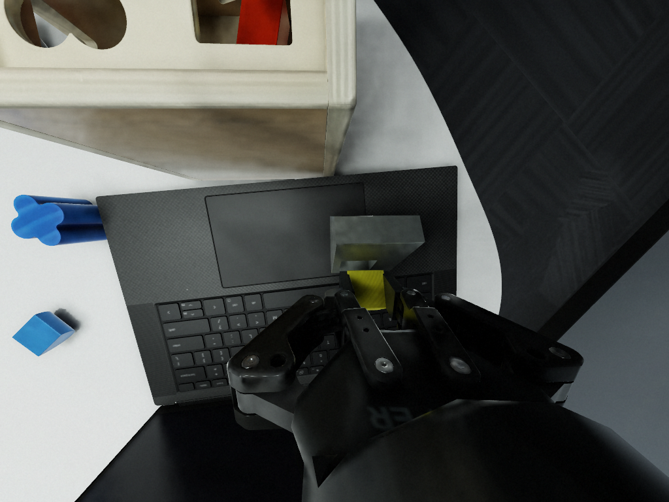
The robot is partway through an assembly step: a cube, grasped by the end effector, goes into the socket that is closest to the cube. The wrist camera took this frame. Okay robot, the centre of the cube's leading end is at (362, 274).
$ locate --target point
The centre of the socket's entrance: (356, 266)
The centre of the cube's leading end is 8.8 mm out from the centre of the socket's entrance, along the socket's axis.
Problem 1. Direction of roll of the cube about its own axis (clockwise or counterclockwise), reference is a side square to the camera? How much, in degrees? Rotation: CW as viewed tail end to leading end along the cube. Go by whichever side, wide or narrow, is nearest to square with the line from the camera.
Clockwise, 11°
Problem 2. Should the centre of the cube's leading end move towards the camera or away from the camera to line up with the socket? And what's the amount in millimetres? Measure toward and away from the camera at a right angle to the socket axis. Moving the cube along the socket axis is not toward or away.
Hard to tell from this view: somewhere between 0.0 mm and 15.0 mm away. I'd look again from closer, or from another side.
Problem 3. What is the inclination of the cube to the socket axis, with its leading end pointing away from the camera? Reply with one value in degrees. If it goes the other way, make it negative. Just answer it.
-1
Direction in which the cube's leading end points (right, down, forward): [-0.02, -0.95, 0.31]
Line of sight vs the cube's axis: 78°
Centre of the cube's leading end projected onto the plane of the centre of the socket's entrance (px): (361, 264)
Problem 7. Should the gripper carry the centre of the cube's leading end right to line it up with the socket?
No
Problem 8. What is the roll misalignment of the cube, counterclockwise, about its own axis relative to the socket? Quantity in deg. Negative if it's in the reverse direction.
1
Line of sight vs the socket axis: 75°
